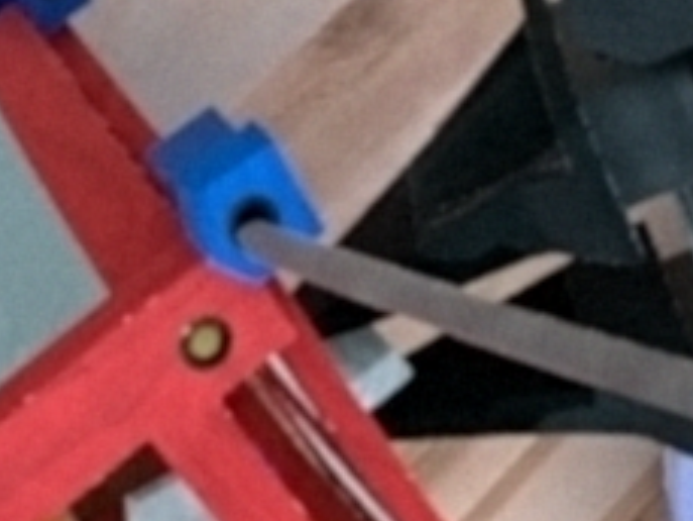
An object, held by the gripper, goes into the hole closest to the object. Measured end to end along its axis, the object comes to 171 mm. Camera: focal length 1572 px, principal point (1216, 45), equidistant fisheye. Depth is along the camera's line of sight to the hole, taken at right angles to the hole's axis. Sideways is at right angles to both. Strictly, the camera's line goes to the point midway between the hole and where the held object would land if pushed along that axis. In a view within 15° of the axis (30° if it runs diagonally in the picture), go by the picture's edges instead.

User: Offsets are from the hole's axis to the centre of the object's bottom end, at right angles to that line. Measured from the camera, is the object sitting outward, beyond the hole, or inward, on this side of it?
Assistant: Inward
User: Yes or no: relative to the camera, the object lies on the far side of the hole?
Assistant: No
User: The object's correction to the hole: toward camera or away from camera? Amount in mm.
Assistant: Away from camera, 2 mm.
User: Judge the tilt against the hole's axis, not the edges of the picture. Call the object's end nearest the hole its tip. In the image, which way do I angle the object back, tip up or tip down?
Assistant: Tip up
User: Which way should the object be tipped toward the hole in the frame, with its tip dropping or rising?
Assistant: rising
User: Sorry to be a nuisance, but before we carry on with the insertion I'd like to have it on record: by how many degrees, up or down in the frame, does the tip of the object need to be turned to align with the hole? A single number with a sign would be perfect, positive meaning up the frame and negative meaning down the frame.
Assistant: +13°
